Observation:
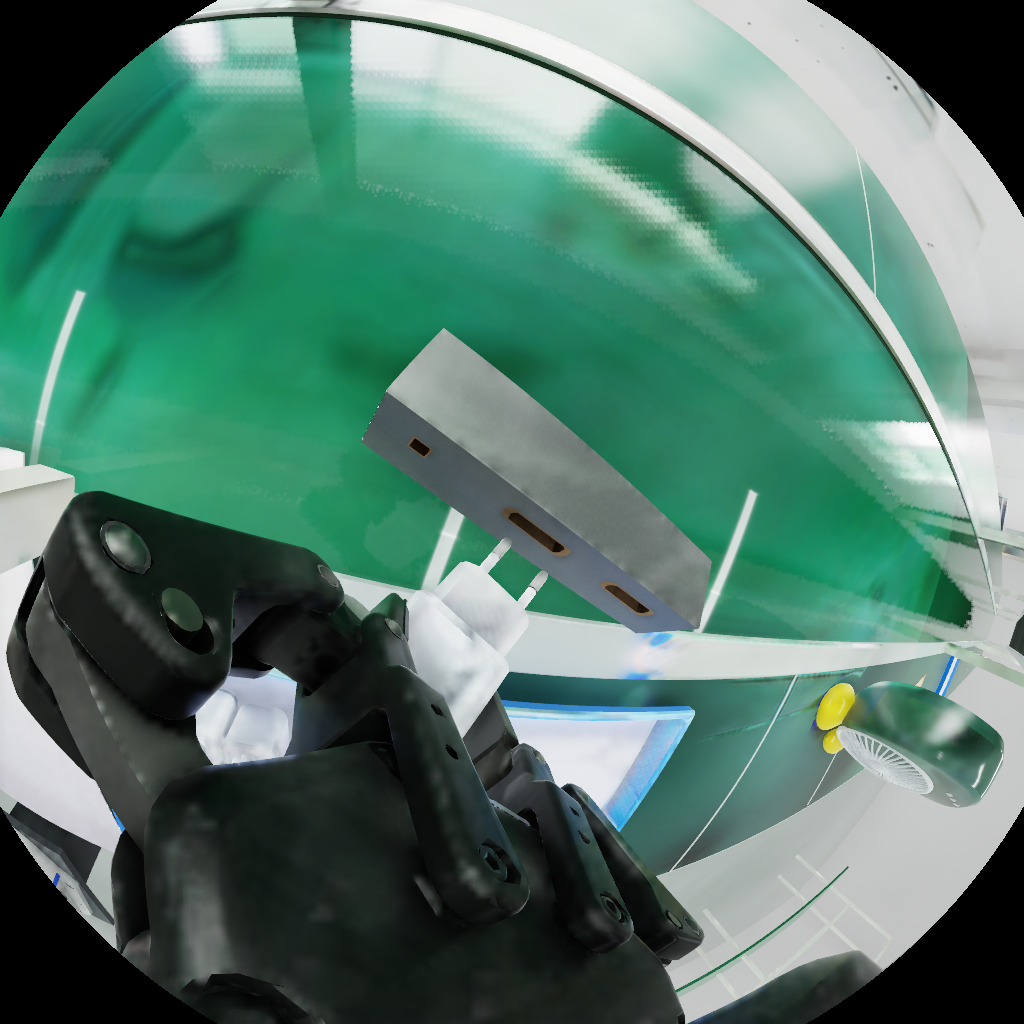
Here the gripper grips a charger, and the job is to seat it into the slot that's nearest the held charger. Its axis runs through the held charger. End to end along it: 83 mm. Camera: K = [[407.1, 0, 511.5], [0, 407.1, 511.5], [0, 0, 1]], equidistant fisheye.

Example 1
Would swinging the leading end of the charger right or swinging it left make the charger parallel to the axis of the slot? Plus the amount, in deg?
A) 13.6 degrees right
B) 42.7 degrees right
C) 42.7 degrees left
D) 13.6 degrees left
D
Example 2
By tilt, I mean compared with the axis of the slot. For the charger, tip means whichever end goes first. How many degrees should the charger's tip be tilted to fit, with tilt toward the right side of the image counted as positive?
-13.6°
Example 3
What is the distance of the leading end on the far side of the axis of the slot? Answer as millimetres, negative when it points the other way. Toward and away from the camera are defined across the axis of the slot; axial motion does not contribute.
0
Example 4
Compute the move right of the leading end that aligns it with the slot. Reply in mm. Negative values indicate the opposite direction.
0
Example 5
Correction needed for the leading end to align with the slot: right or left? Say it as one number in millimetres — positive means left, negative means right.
0
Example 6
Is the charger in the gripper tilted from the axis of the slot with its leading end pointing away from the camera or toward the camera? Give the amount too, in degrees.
Away, 5.6 degrees
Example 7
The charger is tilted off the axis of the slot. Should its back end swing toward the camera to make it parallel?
No
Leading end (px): [527, 556]
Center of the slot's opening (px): [536, 533]
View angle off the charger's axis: 60.9 degrees
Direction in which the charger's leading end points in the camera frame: [0.57, -0.62, 0.53]
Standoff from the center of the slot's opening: 10 mm
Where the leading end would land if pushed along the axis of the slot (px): [537, 533]
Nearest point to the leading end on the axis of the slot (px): [526, 555]
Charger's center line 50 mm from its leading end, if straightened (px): [472, 679]
